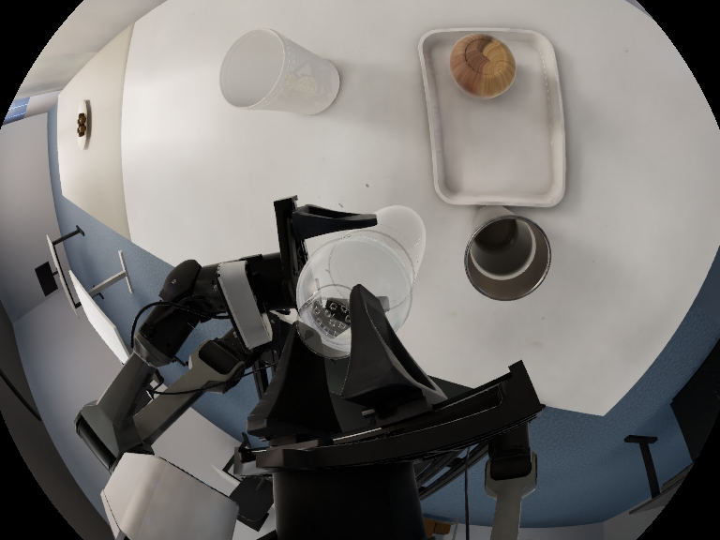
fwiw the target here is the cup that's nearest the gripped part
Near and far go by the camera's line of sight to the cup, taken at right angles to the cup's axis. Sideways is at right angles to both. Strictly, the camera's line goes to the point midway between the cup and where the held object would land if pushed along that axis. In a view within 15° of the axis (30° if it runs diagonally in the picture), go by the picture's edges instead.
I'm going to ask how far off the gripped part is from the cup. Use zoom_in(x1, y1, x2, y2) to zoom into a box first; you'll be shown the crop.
zoom_in(270, 140, 470, 340)
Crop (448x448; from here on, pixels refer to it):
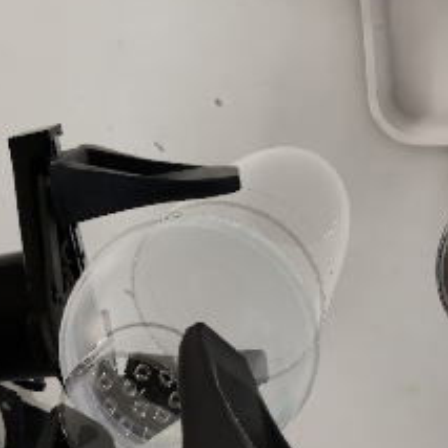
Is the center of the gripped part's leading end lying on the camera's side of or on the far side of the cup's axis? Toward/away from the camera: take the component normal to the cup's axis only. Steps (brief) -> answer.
Leading end at [202, 325], cup at [223, 298]
Gap along the axis ≈ 37.1 mm
Pushed straight in, it lands at [232, 283]
Its miss has a component of 17.1 px towards the camera
Scale that way ≈ 2.06 px/mm
Offset = 17.1 / 2.06 = 8.3 mm
Answer: Camera's side
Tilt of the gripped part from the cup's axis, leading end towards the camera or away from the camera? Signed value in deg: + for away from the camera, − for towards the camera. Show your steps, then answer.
Leading end at [202, 325]
50 mm back along its center line: [161, 382]
If it were straight, that would be at [147, 404]
The difference has a component of 23.8 px towards the camera
At about 2.52 px/mm, that's 23.8 / 2.52 = 9.4 mm
Its rear end leans asin(9.4 / 50) = 11° that way, so its leading end points away from the camera
Answer: 11
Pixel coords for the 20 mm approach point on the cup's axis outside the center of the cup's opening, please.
[208, 320]
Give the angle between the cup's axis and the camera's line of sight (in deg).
31°
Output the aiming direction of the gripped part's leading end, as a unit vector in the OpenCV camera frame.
[0.24, -0.27, 0.93]
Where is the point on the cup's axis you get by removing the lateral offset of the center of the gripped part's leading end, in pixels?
[193, 341]
